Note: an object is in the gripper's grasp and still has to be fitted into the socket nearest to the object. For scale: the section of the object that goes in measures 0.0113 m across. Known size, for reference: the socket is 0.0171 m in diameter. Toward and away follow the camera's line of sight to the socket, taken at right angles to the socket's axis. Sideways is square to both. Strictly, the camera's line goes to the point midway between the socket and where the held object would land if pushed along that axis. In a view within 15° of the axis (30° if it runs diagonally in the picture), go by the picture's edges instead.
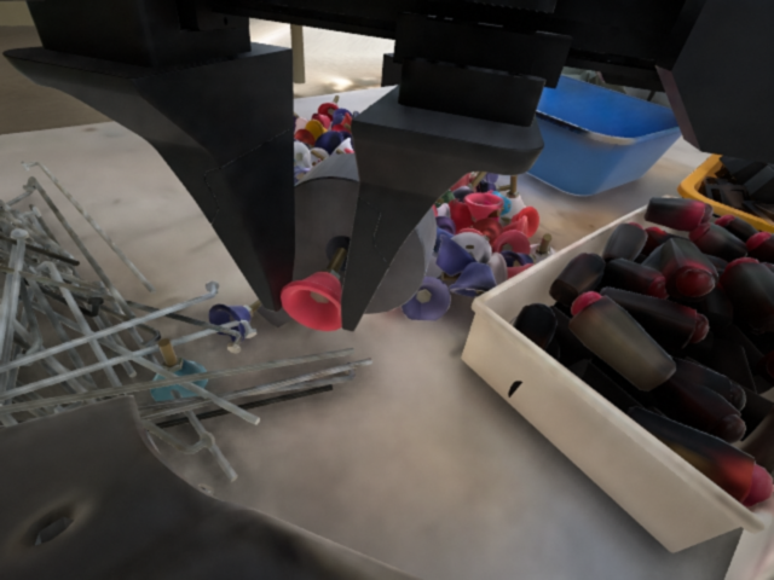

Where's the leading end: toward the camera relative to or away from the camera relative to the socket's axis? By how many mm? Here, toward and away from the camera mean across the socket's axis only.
4 mm toward
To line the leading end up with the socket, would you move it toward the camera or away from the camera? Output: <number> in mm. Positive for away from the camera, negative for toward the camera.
+4
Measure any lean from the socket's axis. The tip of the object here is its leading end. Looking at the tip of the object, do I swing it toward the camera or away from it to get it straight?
Away
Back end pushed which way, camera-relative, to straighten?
Toward the camera.
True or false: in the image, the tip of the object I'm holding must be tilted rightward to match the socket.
True
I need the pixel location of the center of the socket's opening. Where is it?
[346, 254]
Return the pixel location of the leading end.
[341, 251]
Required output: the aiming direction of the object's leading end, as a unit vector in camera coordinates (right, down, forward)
[0.25, -0.72, 0.65]
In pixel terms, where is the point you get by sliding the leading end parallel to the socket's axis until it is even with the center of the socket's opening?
[346, 244]
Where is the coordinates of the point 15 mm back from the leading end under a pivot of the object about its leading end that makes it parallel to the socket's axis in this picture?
[326, 276]
